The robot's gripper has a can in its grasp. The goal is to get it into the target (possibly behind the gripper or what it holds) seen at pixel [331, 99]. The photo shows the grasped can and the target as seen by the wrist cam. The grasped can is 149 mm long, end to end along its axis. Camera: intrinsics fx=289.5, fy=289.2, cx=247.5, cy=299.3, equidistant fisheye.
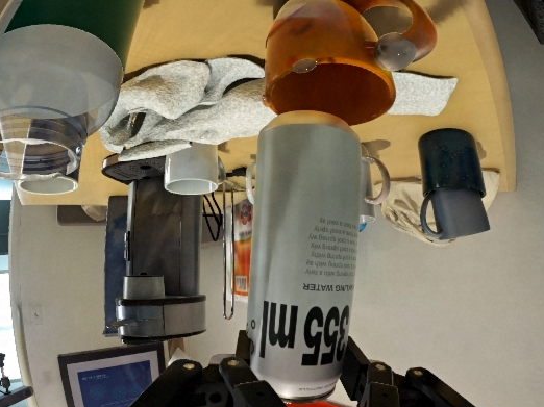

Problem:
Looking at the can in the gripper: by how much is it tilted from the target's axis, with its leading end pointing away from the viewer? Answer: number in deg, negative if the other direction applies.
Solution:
-3
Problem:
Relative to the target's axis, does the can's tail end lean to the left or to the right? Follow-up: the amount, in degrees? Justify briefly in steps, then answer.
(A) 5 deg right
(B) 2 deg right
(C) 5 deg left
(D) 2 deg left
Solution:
Leading end at (309, 127)
50 mm back along its center line: (306, 210)
If it were straight, that would be at (314, 210)
The difference has a component of 8.6 px to the left
At about 1.84 px/mm, that's 8.6 / 1.84 = 4.7 mm
Its tail end leans asin(4.7 / 50) = 5° that way, so its leading end points to the right
=> C
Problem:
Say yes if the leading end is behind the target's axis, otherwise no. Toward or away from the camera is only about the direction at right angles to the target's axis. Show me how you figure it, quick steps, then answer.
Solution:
Leading end at (309, 127), target at (331, 99)
Gap along the axis ≈ 30.9 mm
Pushed straight in, it lands at (305, 86)
Its miss has a component of 15.1 px toward the viewer
Scale that way ≈ 0.84 px/mm
Offset = 15.1 / 0.84 = 18.0 mm
=> No
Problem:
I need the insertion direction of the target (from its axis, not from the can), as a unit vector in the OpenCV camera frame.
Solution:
[-0.02, -0.99, -0.10]
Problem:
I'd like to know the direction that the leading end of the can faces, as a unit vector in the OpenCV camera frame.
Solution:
[0.06, -0.98, -0.17]
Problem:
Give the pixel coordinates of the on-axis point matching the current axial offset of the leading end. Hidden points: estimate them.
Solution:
(336, 139)
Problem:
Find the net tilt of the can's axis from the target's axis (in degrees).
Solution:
6
